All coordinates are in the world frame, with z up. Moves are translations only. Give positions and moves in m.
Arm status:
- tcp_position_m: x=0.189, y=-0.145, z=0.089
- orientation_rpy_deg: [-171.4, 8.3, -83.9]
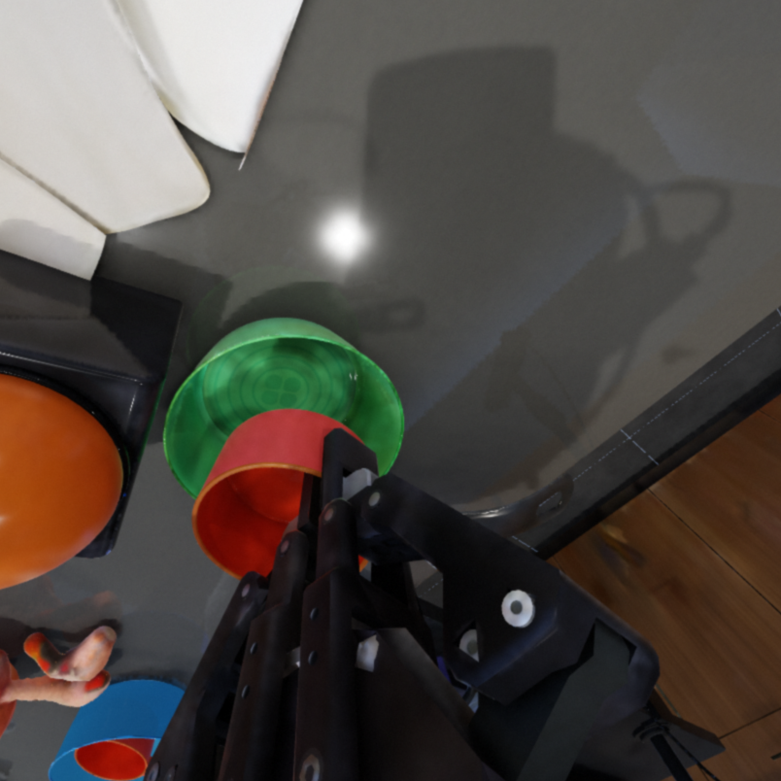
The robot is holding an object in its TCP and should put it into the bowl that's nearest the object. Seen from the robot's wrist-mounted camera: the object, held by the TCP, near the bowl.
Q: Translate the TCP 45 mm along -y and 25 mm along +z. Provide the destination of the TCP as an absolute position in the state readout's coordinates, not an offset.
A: x=0.189, y=-0.190, z=0.114

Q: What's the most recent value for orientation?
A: [-171.4, 8.3, -83.9]
